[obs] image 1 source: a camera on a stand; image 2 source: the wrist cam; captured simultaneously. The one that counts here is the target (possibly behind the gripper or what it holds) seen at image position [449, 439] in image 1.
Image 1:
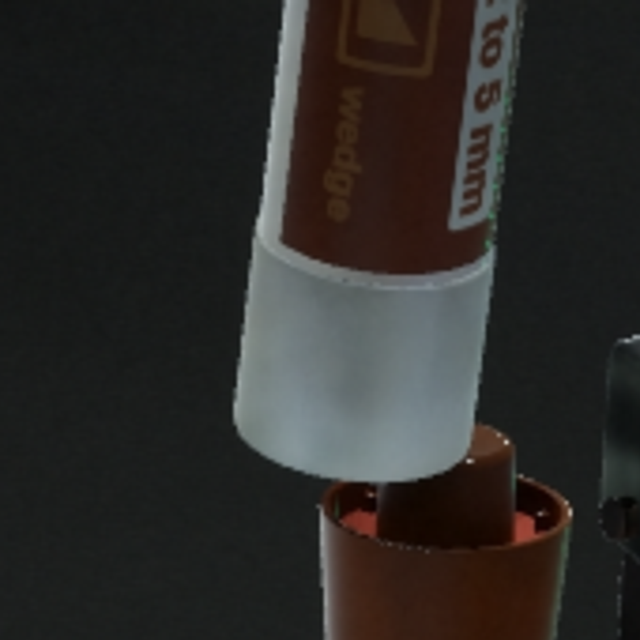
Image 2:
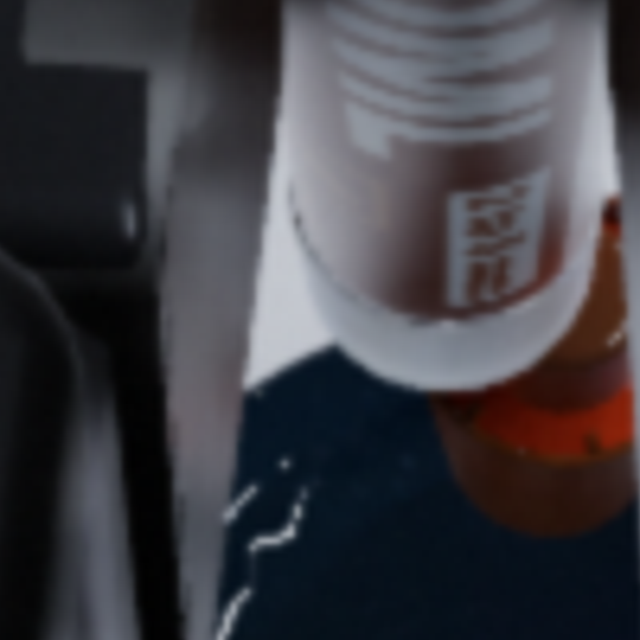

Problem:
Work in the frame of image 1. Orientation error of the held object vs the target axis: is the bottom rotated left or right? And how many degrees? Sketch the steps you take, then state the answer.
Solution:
Bottom at [351, 431]
30 mm back along its center line: [397, 61]
If it were straight, that would be at [368, 45]
The difference has a component of 29.8 px right
At about 13.69 px/mm, that's 29.8 / 13.69 = 2.2 mm
Its upper end leans asin(2.2 / 30) = 4° that way, so its bottom points left
So: 4 deg left

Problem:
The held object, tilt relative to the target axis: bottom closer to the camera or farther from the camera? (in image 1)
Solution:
Farther

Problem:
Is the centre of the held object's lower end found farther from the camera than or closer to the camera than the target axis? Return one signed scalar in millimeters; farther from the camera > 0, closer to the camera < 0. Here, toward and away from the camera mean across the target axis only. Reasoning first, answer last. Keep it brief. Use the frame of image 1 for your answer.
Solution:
Image 1: bottom at [351, 431], target at [449, 439]
Image 2: bottom at [446, 250], target at [567, 289]
Let g be the gap along the axis, d the offset away from image 1's camera, and s the offset to the right in image 1
s ≈ -7.3 mm
In image 1 it looks 0.2 mm out along the axis: 0.94 g + 0.33 d = 0.2
In image 2 it looks 1.6 mm out along the axis: 0.37 g + 0.81 d - 0.44 s = 1.6
Solving: g = 1.1 mm, d = -2.5 mm
So: -2.5
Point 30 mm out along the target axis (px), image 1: [467, 54]
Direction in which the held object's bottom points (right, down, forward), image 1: [-0.10, 0.89, 0.45]
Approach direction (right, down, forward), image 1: [-0.03, 0.93, 0.36]
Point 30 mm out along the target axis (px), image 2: [590, 72]
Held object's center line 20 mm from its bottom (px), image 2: [447, 151]
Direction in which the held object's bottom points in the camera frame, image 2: [0.08, 0.35, 0.93]
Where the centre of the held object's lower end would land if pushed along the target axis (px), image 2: [446, 257]
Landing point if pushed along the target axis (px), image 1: [351, 446]

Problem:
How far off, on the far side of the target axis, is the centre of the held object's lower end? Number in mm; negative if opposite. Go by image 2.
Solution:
1.7

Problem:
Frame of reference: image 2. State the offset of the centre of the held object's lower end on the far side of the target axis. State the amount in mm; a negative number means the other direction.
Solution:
1.7

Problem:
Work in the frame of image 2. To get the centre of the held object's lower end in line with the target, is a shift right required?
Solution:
Yes

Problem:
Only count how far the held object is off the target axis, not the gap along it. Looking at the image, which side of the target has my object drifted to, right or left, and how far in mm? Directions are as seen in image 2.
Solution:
Left, 7.5 mm
